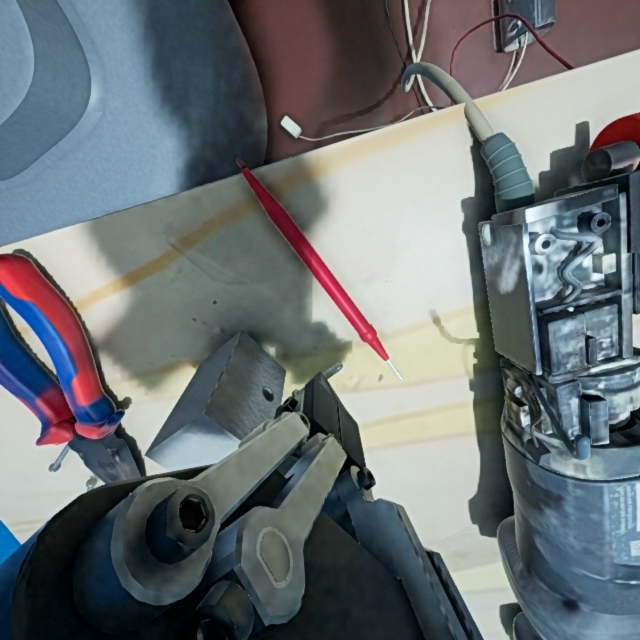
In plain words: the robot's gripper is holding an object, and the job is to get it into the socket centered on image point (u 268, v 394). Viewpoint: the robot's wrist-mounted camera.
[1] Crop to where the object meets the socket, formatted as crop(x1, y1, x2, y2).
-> crop(240, 330, 360, 450)
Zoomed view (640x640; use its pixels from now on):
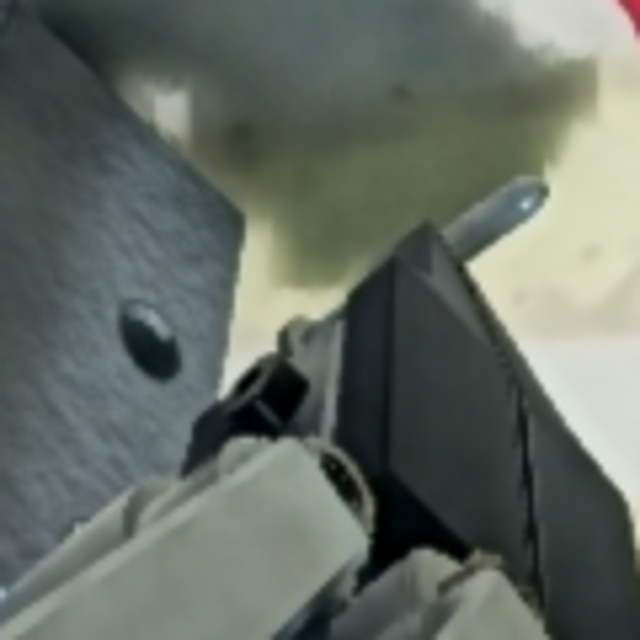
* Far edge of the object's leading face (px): [308, 349]
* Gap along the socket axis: 8.4 mm

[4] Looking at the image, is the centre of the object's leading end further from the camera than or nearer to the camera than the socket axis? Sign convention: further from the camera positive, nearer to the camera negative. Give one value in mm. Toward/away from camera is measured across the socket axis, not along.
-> 6.5

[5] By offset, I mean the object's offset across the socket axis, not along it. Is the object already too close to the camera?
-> No
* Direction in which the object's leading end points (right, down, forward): [-0.74, 0.59, 0.33]
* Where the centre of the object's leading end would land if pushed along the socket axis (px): [229, 402]

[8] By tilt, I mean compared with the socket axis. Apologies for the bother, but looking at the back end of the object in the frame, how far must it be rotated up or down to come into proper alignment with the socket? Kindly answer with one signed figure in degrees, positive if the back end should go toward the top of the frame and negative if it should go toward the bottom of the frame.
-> -2°

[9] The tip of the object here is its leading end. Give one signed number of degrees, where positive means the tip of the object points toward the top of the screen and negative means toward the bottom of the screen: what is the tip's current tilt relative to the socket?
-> -2
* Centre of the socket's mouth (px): [150, 342]
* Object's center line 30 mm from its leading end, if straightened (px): [539, 201]
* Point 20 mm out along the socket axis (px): [309, 235]
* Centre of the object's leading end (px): [293, 361]
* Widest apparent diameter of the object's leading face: 71 px
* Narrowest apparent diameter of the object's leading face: 38 px

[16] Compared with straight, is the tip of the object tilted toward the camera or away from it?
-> The tip is tilted 4° away from the camera.
